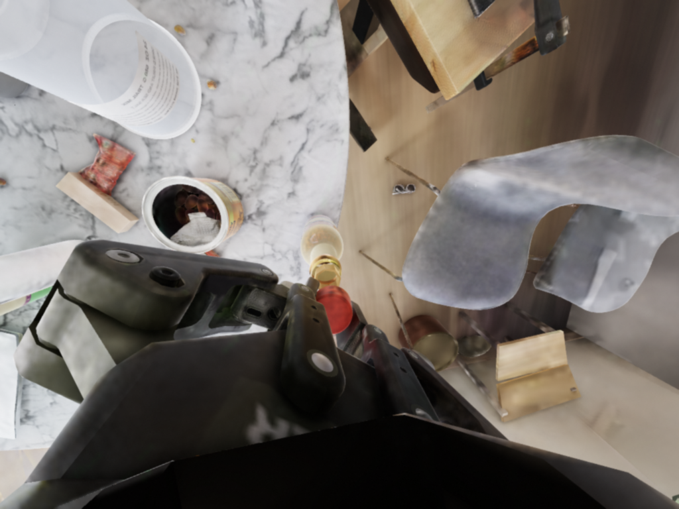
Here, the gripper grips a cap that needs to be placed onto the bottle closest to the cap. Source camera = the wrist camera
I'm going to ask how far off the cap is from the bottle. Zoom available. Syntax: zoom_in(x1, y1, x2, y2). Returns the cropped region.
zoom_in(270, 240, 370, 340)
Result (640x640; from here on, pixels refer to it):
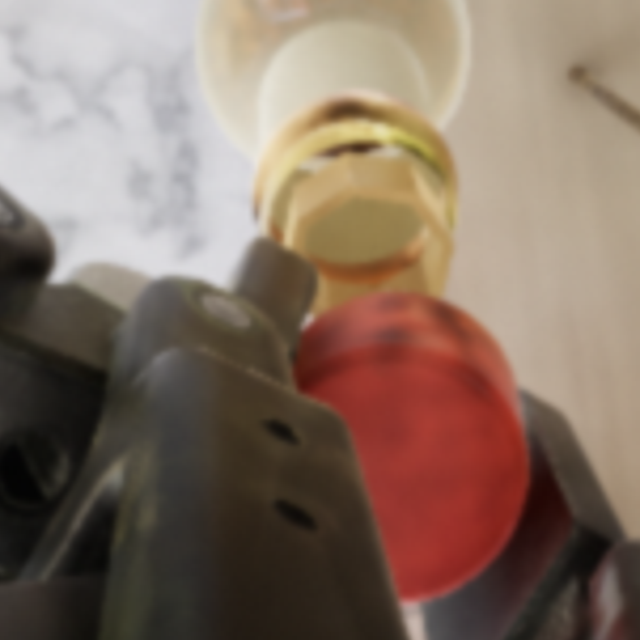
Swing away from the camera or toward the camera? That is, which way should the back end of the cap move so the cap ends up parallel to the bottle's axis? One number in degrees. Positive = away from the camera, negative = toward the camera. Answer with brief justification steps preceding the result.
If it were straight, the cap would be seen about 32° from end-on
It's seen about 26° from end-on
Its back end leans 32 - 26 = 6° toward the camera, so its leading end points away from the camera
Answer: 6
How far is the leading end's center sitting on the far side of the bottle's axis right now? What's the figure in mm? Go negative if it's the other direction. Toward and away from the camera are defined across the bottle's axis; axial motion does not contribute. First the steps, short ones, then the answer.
Leading end at (392, 412), bottle at (370, 262)
Gap along the axis ≈ 25.4 mm
Pushed straight on, it lands at (373, 292)
Its miss has a component of 29.6 px away from the camera
Scale that way ≈ 7.93 px/mm
Offset = 29.6 / 7.93 = 3.7 mm
Answer: 3.7
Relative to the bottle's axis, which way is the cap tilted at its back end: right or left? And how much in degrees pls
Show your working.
Leading end at (392, 412)
10 mm back along its center line: (392, 462)
If it were straight, that would be at (402, 473)
The difference has a component of 8.2 px left
At about 11.31 px/mm, that's 8.2 / 11.31 = 0.7 mm
Its back end leans asin(0.7 / 10) = 4° that way, so its leading end points right
Answer: 4 degrees left
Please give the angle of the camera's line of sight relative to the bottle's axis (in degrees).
26
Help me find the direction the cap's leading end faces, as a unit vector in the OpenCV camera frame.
[-0.04, -0.21, 0.98]
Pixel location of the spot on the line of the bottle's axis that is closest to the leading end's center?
(389, 378)
